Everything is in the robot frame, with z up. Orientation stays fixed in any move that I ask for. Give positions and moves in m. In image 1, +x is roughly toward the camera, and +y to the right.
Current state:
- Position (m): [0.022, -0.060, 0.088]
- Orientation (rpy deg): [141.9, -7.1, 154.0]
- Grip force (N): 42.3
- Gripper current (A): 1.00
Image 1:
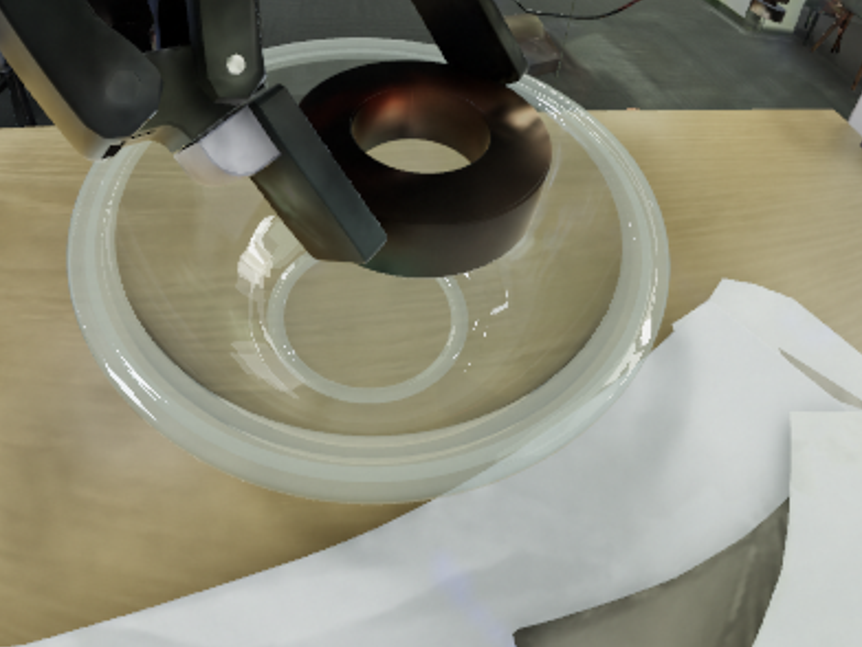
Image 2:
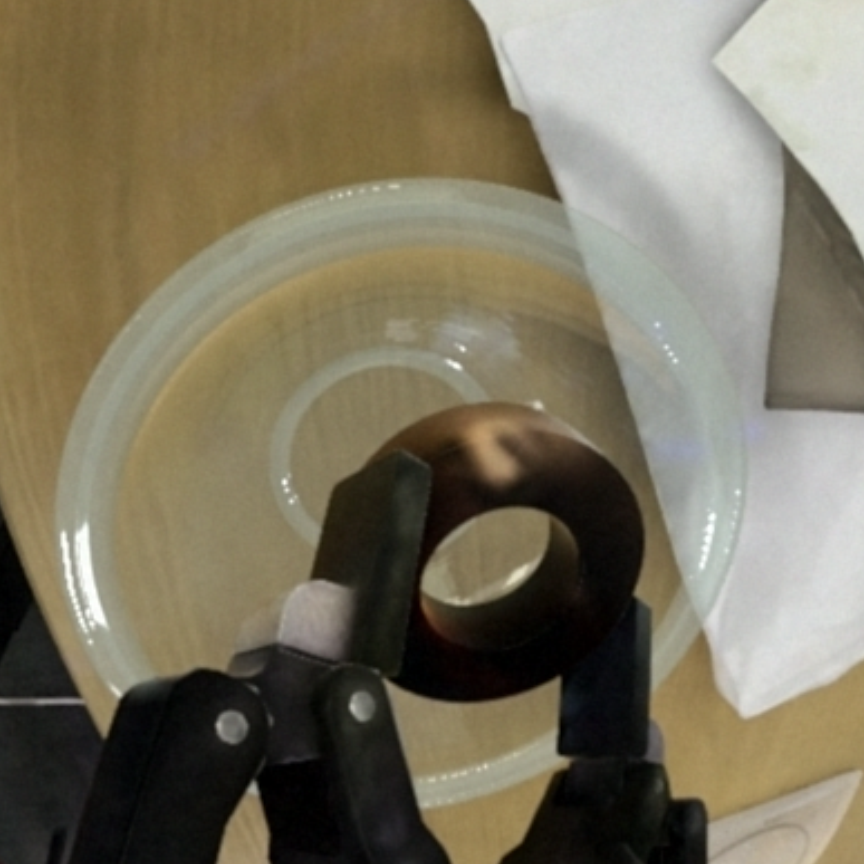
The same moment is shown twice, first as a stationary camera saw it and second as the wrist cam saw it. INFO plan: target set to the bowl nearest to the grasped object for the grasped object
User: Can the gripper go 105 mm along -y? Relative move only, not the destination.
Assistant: [0.000, -0.105, 0.000]
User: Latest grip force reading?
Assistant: 42.3 N
